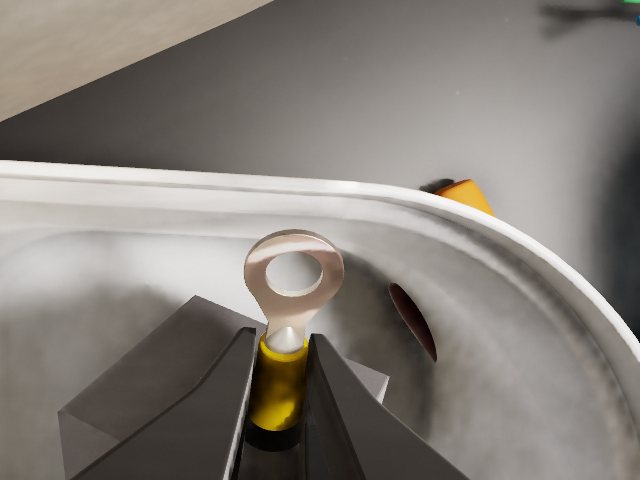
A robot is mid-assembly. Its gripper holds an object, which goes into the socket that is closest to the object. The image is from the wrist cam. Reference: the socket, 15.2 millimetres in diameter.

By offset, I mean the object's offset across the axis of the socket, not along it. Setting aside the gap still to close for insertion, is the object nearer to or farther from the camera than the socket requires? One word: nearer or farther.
nearer
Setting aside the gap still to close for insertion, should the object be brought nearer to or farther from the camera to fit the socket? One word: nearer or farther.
farther
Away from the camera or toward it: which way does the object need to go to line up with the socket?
away
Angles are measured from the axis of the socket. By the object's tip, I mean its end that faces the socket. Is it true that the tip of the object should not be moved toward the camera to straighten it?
No
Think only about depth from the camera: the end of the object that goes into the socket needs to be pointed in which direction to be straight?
Toward the camera
